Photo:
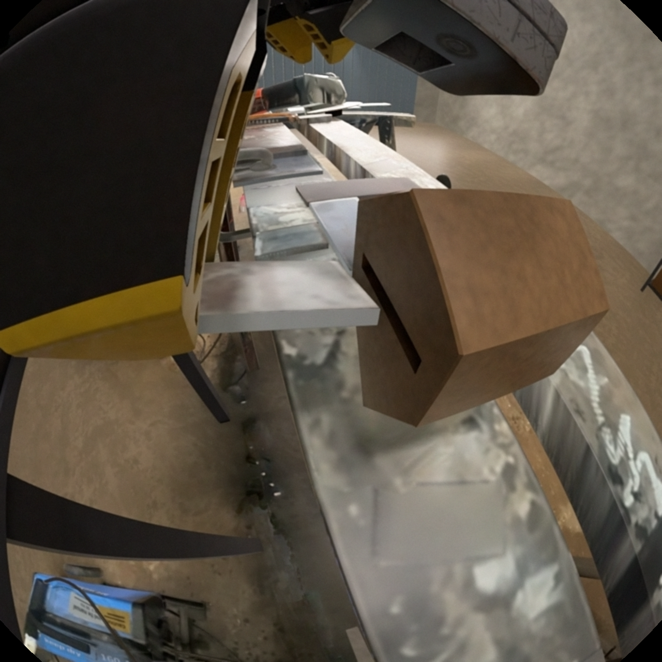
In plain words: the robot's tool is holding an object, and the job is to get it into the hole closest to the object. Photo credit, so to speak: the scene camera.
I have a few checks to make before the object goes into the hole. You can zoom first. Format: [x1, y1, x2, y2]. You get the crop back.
[210, 130, 550, 470]
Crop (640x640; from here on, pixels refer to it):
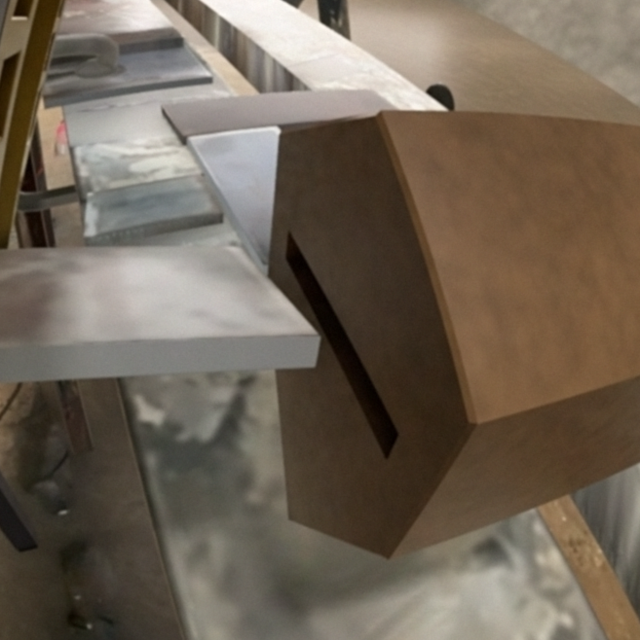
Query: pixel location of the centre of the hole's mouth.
(333, 330)
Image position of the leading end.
(274, 296)
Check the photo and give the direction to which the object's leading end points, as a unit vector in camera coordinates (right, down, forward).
[0.96, -0.05, 0.27]
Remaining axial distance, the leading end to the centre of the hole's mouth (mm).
4.7 mm
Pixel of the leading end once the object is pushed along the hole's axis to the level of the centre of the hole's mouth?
(301, 292)
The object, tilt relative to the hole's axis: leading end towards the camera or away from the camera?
Away
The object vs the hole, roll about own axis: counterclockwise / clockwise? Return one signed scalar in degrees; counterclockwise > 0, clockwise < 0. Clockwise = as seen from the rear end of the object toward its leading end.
20.0
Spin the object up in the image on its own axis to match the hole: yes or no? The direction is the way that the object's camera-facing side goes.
No
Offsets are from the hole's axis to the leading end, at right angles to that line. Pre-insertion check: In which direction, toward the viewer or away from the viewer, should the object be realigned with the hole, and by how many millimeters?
Toward the viewer, 11.6 mm
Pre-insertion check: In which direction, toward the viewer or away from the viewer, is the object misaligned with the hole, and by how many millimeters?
Away from the viewer, 11.6 mm
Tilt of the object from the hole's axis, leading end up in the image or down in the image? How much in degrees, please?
Down, 8.2°
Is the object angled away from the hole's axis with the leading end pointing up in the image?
No
